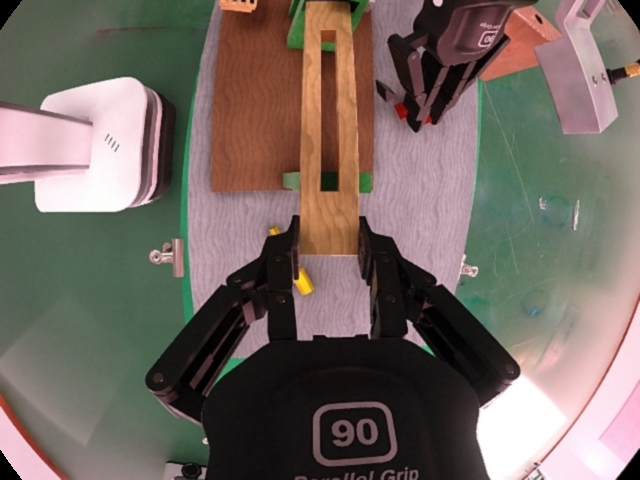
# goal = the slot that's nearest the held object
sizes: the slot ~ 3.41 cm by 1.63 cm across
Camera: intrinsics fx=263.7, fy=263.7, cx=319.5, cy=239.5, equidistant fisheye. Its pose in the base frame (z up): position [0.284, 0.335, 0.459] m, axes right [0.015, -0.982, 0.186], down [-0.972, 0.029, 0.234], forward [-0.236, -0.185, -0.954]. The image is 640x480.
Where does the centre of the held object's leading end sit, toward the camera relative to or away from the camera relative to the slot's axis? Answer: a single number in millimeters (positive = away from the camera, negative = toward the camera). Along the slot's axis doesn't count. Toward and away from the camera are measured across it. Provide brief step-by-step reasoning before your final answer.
Leading end at (327, 7), slot at (335, 4)
Gap along the axis ≈ 2.1 mm
Pushed straight in, it lands at (327, 5)
Its miss has a component of 1.3 px away from the camera
Scale that way ≈ 0.66 px/mm
Offset = 1.3 / 0.66 = 2.0 mm
Answer: +2.0

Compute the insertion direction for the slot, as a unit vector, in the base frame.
[1.00, 0.00, 0.00]

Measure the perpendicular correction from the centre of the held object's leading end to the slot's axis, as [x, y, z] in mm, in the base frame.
[0.0, -5.8, 3.3]

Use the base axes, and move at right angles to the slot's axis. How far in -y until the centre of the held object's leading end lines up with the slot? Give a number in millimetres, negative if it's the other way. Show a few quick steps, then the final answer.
Move right ≈ 6.4 mm, along [0.00, -0.98, 0.22]
Move away from the camera ≈ -1.9 mm, along [0.00, -0.22, -0.98]
y: 6.4 × -0.98 + -1.9 × -0.22 = -5.9 mm
Answer: +5.9

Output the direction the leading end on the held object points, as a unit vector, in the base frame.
[0.98, -0.03, -0.22]

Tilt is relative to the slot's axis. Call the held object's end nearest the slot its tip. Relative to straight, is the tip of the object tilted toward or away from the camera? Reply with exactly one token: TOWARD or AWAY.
AWAY

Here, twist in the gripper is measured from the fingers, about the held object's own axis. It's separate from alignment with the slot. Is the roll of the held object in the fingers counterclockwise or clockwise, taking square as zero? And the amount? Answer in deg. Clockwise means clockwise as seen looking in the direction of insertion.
2° counterclockwise

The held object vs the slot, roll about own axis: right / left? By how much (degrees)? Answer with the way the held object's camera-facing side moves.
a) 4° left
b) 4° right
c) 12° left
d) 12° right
c

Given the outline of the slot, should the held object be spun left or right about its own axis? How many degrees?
12° right

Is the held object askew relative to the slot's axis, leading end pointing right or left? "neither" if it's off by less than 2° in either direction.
neither

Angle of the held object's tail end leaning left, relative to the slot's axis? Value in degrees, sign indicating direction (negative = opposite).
-1

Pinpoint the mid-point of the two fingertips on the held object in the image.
(328, 227)

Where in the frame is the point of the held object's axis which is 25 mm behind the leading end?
(327, 26)

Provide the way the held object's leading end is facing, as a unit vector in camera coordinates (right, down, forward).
[0.00, -1.00, -0.02]

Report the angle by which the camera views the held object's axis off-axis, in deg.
40

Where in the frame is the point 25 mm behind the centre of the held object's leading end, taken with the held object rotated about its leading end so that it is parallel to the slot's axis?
(327, 30)
